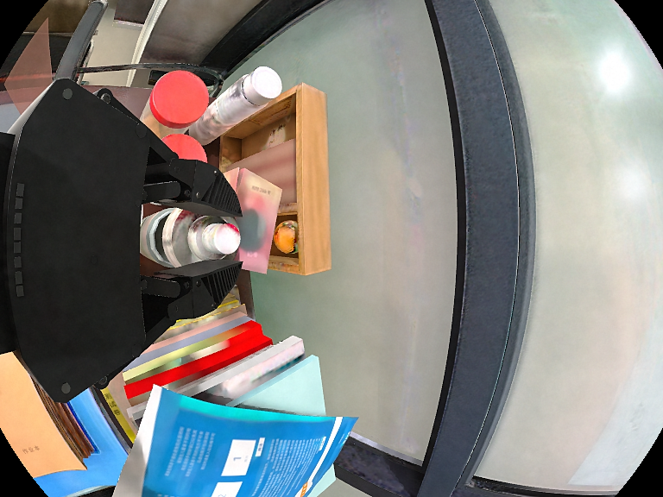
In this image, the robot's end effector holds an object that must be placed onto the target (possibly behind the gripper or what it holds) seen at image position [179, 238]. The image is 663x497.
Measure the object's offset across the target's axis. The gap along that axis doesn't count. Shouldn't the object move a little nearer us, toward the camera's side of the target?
Yes

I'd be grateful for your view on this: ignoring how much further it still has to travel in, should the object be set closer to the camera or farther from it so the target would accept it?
closer

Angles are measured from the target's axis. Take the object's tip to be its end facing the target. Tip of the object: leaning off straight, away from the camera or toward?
Toward

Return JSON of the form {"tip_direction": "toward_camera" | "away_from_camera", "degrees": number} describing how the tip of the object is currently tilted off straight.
{"tip_direction": "toward_camera", "degrees": 1.9}
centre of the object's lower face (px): (196, 237)
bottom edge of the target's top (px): (179, 266)
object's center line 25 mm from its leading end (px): (209, 238)
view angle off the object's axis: 21.9°
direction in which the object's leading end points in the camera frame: [-0.78, -0.04, 0.62]
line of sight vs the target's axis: 16.2°
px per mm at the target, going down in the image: 1.1
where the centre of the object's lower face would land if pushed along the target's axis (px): (182, 237)
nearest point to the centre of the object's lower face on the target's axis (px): (192, 238)
